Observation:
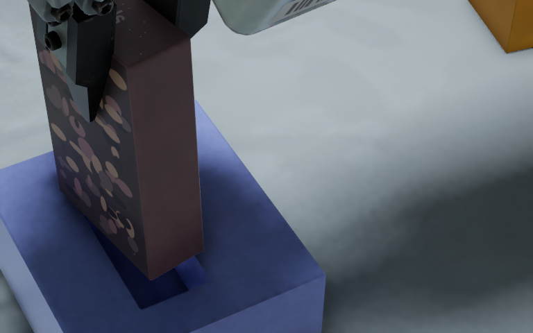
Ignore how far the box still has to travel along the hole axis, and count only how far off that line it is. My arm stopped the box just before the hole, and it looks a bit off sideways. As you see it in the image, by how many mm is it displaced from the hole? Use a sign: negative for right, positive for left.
+2 mm
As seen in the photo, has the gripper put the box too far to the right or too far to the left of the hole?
It has put it too far to the left.
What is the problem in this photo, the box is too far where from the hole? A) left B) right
A
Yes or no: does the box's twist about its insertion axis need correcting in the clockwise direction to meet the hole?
Yes
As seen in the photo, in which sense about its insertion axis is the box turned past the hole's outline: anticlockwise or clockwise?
anticlockwise
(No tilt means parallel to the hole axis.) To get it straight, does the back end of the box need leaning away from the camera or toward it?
Toward the camera
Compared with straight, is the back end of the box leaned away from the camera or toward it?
Away from the camera
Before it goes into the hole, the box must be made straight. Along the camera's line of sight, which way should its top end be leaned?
Toward the camera
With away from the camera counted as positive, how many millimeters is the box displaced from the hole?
4 mm
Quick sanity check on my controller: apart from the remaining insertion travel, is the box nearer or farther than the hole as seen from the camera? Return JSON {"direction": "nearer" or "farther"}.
{"direction": "farther"}
